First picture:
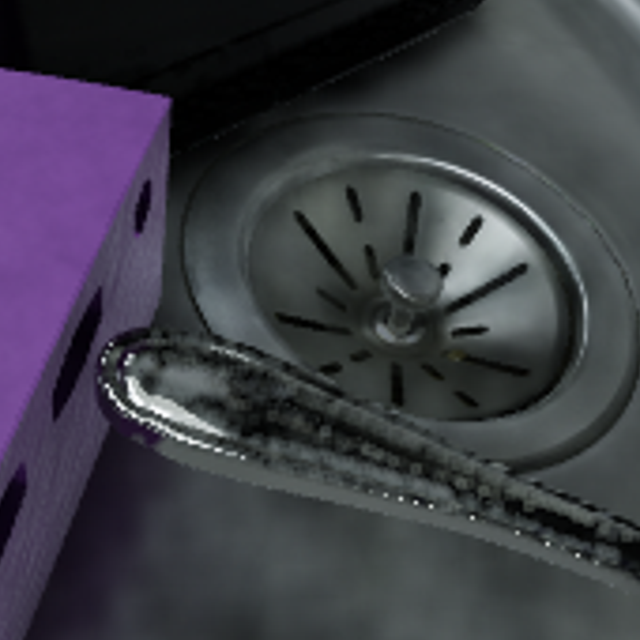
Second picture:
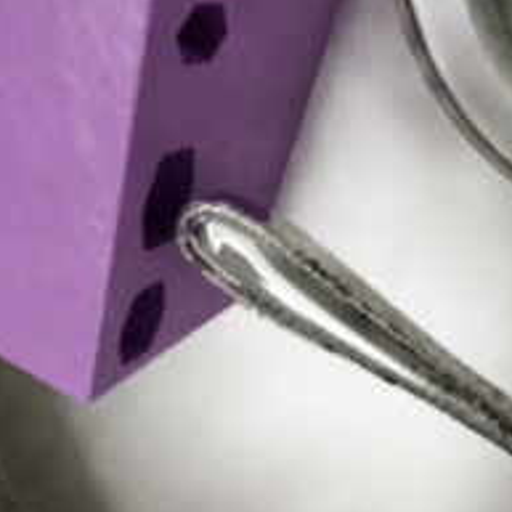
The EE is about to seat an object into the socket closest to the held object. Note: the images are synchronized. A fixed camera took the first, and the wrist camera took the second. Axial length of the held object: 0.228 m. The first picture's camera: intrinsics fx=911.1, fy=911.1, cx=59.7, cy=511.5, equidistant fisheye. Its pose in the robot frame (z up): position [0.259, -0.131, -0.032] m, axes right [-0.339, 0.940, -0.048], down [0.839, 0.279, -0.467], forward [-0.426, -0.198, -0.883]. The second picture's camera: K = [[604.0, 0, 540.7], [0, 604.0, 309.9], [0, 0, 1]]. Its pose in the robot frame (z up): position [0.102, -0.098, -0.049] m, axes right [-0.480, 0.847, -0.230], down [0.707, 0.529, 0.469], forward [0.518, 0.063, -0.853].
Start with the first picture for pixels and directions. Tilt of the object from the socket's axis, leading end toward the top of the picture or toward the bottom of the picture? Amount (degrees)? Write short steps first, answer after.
Leading end at [98, 363]
50 mm back along its center line: [420, 475]
If it were straight, that would be at [425, 456]
The difference has a component of 19.5 px toward the bottom of the picture
At about 6.93 px/mm, that's 19.5 / 6.93 = 2.8 mm
Its back end leans asin(2.8 / 50) = 3° that way, so its leading end points toward the top of the picture
Answer: Up, 3°
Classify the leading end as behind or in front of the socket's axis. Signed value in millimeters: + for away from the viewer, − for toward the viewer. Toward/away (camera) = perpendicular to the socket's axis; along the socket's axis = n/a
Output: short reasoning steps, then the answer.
The first picture: leading end at [98, 363], socket at [78, 352]
The second picture: leading end at [186, 212], socket at [168, 200]
Let g be the gap along the axis, d the offset away from the first picture's camera, and s the offset downward in the first picture
s ≈ 1.0 mm
In the first picture it looks 3.3 mm out along the axis: 0.97 g + 0.22 d = 3.3
In the second picture it looks 0.1 mm across the axis (down is positive): -0.97 d + 0.23 s = 0.1
Solving: g = 3.4 mm, d = 0.1 mm
Answer: 0.1
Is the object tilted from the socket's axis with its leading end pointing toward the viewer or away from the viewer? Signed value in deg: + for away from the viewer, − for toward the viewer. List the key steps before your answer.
If it were straight, the object would be seen about 78° from end-on
It's seen about 77° from end-on
Its back end leans 78 - 77 = 1° toward the viewer, so its leading end points away from the viewer
Answer: 1
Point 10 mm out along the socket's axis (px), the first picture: [142, 368]
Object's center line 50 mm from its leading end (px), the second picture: [406, 356]
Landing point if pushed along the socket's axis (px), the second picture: [170, 202]
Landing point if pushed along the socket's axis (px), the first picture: [77, 358]
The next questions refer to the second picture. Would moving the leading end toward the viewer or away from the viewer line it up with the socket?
Toward
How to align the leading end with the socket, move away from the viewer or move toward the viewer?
Toward
